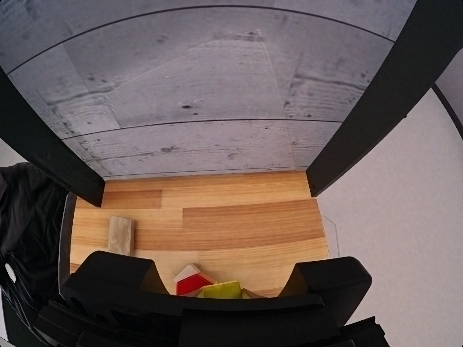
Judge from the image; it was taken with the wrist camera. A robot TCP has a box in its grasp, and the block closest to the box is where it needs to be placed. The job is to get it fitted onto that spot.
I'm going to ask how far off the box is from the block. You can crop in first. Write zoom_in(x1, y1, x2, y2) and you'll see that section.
zoom_in(140, 167, 320, 347)
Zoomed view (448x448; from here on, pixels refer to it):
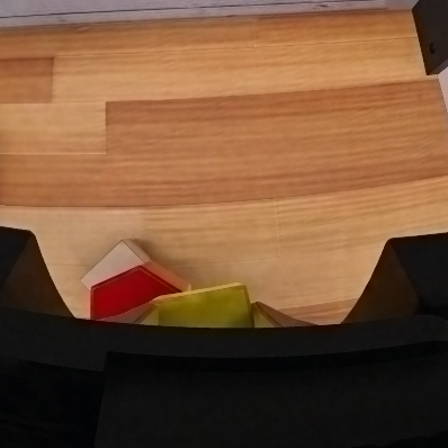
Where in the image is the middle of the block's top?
[137, 318]
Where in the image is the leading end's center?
[207, 329]
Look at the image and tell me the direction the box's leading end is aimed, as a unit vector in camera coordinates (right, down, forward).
[-0.04, 0.49, 0.87]
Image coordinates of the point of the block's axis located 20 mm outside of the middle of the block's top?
[129, 327]
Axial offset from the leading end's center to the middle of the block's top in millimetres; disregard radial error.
Hard to tell from nearly end-on: probably 7 to 28 mm. A side view would settle it.
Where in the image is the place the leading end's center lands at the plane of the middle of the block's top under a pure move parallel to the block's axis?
[207, 320]
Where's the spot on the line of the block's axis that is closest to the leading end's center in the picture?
[130, 327]
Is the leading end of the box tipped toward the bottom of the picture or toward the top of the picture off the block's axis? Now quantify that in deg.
Down, 5°
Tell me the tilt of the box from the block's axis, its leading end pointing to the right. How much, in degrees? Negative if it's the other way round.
0
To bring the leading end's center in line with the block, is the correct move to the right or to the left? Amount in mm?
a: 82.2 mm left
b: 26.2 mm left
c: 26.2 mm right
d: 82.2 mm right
b
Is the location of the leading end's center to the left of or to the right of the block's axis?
Right
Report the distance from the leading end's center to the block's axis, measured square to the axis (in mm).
26.2 mm
